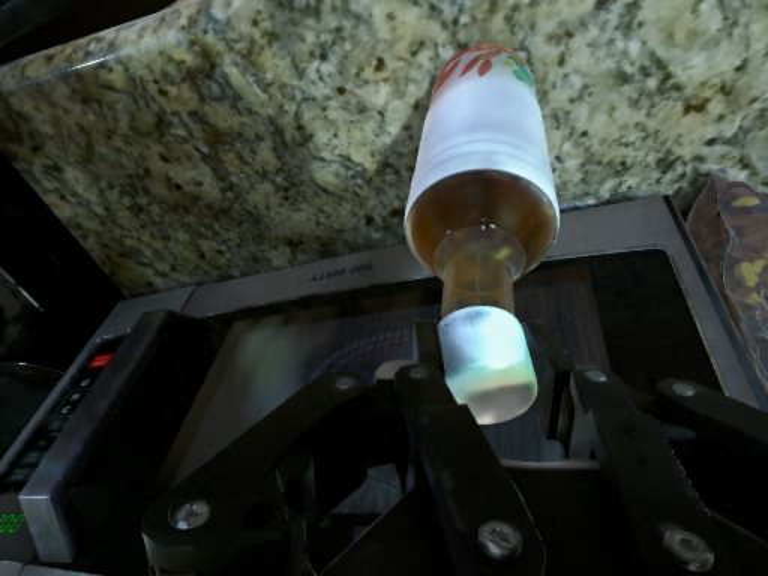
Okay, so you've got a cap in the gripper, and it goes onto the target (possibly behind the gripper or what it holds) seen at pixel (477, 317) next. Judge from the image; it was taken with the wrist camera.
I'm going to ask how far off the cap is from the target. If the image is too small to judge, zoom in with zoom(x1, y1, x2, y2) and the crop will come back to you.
zoom(380, 250, 560, 430)
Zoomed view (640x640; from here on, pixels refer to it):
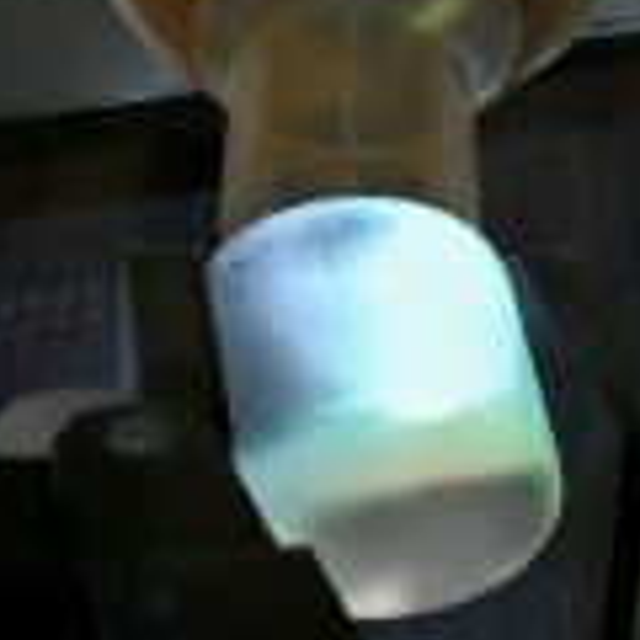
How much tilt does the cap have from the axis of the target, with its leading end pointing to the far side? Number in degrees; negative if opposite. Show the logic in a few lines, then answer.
If it were straight, the cap would be seen about 49° from end-on
It's seen about 48° from end-on
Its rear end leans 49 - 48 = 1° to the near side, so its leading end points to the far side
=> 1
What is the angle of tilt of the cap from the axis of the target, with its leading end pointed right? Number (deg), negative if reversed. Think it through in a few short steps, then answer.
Leading end at (347, 313)
20 mm back along its center line: (373, 485)
If it were straight, that would be at (345, 488)
The difference has a component of 28.4 px right
At about 11.87 px/mm, that's 28.4 / 11.87 = 2.4 mm
Its rear end leans asin(2.4 / 20) = 7° that way, so its leading end points left
=> -7
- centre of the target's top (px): (347, 238)
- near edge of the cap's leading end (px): (348, 195)
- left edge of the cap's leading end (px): (184, 322)
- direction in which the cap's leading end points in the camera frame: [0.03, -0.66, 0.75]
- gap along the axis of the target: 9.6 mm
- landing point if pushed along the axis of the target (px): (348, 239)
